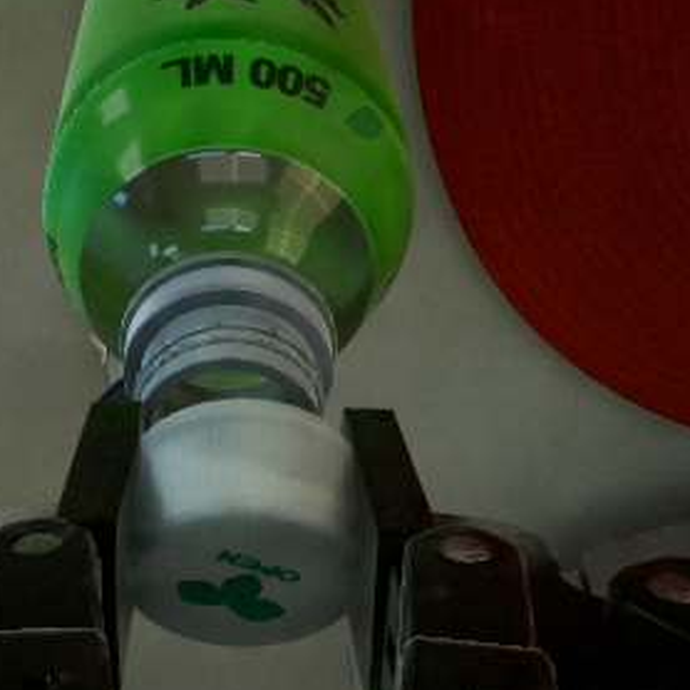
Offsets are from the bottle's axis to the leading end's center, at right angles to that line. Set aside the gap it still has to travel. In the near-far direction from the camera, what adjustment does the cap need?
Move it farther from the camera.

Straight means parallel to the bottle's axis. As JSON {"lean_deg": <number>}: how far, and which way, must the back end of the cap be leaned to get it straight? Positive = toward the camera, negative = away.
{"lean_deg": 8}

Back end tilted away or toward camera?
away

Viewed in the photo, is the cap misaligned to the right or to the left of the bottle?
Right
